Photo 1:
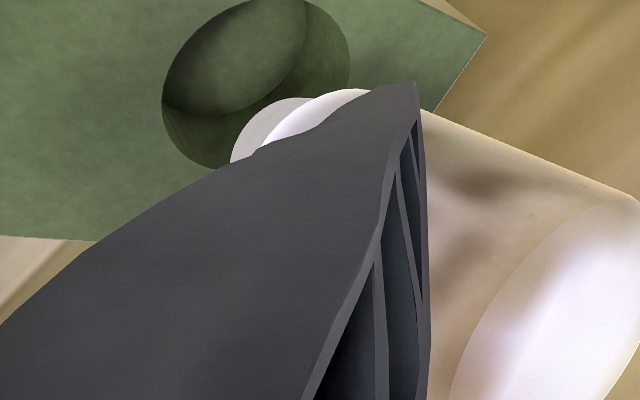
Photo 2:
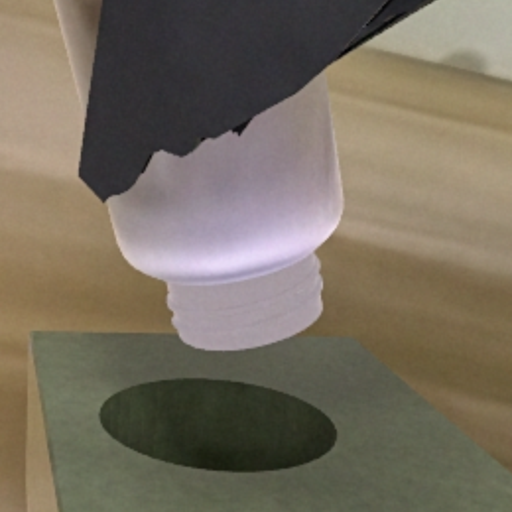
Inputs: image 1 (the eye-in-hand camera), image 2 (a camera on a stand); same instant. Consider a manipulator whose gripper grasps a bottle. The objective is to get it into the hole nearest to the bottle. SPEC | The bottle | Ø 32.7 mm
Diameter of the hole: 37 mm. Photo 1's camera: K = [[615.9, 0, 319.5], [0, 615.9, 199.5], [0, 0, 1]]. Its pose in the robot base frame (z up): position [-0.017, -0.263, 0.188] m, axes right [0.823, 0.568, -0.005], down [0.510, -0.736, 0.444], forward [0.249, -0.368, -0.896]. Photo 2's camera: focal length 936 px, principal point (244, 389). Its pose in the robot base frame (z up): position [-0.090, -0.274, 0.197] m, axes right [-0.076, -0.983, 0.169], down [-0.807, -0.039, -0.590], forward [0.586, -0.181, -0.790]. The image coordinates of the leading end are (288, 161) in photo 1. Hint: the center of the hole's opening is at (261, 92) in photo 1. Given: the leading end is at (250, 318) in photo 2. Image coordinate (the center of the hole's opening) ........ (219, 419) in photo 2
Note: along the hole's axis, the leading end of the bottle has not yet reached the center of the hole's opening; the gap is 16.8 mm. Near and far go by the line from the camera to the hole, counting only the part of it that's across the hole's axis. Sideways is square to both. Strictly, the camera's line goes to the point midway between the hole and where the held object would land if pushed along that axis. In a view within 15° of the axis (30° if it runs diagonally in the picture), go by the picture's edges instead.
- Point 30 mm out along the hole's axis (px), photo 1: (336, 198)
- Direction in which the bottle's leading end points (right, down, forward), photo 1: [-0.54, -0.39, 0.75]
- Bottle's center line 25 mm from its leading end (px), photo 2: (216, 153)
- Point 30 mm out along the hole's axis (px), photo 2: (238, 228)
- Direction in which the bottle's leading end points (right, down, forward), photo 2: [0.19, 0.88, 0.45]
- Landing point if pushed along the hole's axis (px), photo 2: (239, 421)
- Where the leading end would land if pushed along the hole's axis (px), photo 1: (251, 105)
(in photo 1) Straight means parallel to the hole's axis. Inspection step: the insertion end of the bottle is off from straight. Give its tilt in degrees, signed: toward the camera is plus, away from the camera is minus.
-11.8°
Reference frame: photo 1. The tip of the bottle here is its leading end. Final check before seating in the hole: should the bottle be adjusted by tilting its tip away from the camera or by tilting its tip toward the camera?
It should be adjusted by tilting its tip 11.8° toward the camera.
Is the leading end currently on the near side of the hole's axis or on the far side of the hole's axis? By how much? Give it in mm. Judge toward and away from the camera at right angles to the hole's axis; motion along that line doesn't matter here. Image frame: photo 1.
Far side, 1 mm
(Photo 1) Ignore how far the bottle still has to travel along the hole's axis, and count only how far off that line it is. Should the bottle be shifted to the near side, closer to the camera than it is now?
Yes
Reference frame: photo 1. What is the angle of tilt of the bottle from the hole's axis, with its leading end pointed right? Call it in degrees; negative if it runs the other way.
-13.6
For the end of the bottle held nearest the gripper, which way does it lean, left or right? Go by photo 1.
right
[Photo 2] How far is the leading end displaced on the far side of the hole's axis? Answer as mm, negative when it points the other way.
0
